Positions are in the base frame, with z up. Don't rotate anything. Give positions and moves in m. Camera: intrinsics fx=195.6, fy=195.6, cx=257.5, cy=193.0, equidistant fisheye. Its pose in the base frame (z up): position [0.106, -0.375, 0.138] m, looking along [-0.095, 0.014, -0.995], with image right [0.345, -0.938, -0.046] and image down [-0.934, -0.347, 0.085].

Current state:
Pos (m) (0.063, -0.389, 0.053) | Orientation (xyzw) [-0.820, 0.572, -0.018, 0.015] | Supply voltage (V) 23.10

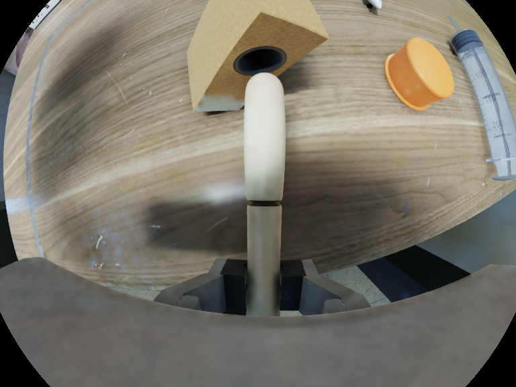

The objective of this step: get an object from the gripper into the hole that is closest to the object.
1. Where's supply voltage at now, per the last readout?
23.10 V
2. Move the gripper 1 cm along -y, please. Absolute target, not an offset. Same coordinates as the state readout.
(0.063, -0.399, 0.053)
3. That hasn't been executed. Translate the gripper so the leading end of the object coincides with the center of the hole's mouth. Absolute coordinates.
(0.069, -0.385, 0.053)
